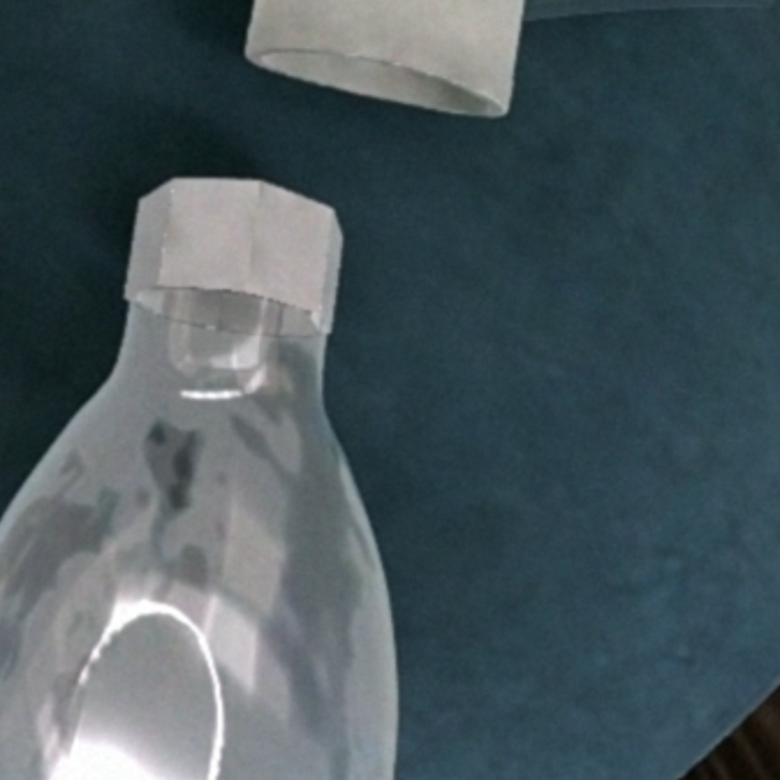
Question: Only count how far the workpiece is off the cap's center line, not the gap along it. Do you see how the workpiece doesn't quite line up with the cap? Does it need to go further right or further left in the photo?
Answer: It needs to go further right.
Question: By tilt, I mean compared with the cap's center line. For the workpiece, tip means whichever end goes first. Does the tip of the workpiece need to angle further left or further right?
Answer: Further right
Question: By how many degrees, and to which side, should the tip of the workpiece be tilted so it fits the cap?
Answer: 2° to the right
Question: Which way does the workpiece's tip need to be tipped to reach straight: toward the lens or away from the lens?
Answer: Toward the lens, by 23°.
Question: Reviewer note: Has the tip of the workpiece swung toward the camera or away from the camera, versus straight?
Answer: The tip has swung 23° away from the camera.
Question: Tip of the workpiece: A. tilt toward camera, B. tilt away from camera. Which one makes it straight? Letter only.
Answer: A
